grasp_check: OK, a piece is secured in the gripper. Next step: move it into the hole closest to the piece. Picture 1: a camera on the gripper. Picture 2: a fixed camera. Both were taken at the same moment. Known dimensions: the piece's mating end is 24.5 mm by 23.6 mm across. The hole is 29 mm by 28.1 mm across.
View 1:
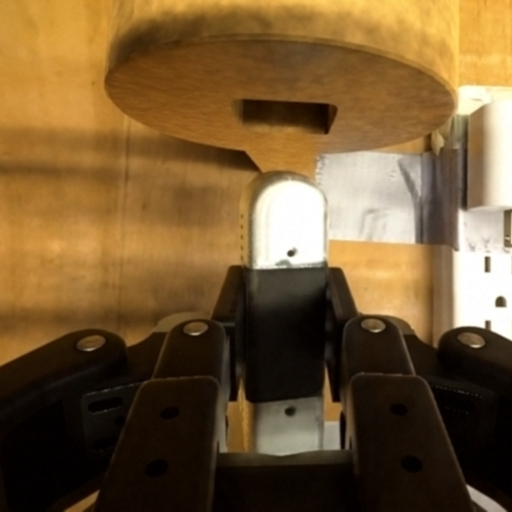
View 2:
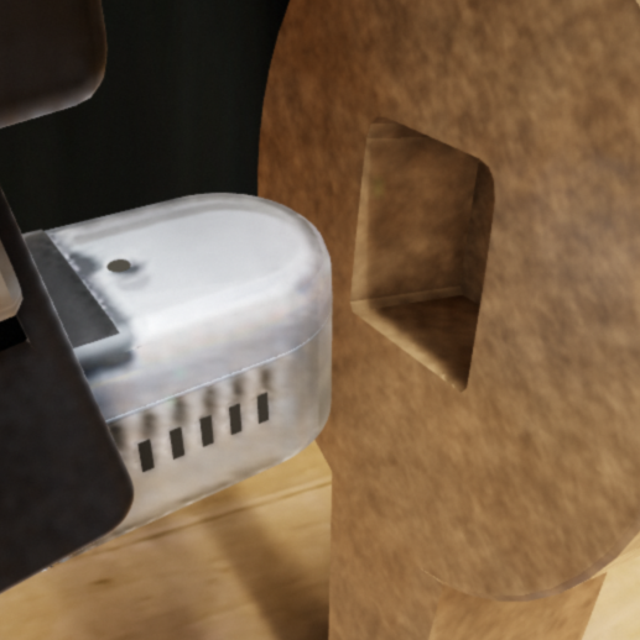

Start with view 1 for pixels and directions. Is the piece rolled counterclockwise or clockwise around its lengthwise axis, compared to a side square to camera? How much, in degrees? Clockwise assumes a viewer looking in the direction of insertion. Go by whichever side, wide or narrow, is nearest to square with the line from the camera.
Clockwise, 10 deg

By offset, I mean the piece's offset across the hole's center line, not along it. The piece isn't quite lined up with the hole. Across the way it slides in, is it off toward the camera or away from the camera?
away

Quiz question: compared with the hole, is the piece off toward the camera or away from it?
Away from it

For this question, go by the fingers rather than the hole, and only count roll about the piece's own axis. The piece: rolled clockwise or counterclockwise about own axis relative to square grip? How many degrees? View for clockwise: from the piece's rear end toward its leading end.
Clockwise, 10 deg

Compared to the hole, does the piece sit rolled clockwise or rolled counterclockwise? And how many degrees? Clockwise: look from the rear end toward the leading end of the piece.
Clockwise, 10 deg

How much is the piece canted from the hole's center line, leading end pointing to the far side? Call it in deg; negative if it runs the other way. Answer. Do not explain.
-11

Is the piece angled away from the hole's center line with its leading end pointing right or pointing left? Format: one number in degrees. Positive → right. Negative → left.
-2

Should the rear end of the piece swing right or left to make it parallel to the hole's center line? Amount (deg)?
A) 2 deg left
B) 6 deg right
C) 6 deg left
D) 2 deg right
A
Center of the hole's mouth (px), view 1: (284, 118)
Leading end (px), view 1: (282, 170)
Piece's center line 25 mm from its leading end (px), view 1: (282, 254)
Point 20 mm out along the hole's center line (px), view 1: (281, 189)
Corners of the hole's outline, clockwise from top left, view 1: (227, 97), (341, 104), (327, 134), (238, 130)
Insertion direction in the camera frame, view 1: [0.03, -1.00, 0.07]
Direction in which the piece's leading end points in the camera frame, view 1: [0.01, -0.99, -0.11]
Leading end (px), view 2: (317, 300)
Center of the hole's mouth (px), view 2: (415, 248)
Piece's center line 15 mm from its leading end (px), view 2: (198, 341)
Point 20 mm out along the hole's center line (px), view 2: (270, 263)
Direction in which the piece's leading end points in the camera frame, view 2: [0.75, -0.31, 0.58]
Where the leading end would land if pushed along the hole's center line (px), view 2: (411, 287)
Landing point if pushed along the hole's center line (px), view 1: (284, 124)

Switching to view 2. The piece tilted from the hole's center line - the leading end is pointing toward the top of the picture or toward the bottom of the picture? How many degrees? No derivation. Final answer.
Up, 10 deg

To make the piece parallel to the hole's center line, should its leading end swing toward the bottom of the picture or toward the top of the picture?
Down

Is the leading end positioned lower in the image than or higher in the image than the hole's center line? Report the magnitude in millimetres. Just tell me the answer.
Lower, 5 mm

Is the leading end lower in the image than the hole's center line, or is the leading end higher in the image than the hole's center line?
Lower
